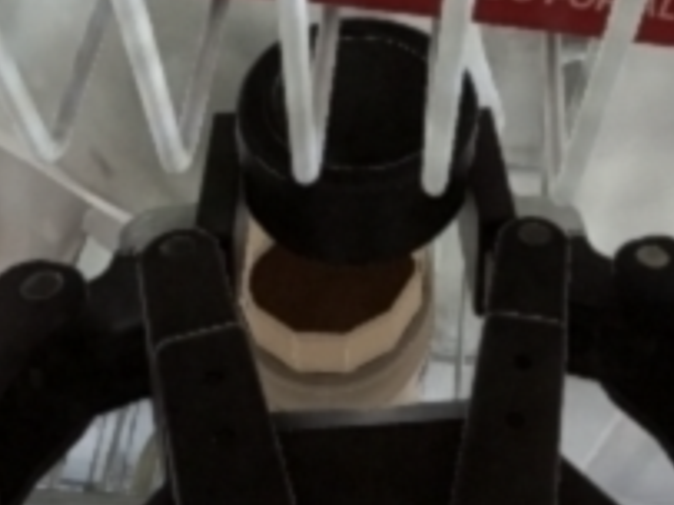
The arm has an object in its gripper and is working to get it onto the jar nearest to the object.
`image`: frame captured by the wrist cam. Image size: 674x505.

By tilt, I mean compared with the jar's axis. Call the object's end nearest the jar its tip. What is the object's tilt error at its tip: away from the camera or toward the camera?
The tip is off by 11° toward the camera.
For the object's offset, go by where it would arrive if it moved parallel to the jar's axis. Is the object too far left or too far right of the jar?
right
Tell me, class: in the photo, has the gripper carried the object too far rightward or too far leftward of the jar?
It has carried it too far rightward.
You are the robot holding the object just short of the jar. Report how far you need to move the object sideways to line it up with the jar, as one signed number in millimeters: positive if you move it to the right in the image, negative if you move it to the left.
-5.4 mm
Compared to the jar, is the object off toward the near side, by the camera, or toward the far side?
Toward the far side, 9.5 mm.
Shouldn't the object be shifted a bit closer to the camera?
Yes
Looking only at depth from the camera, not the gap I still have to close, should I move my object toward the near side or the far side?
Toward the near side.
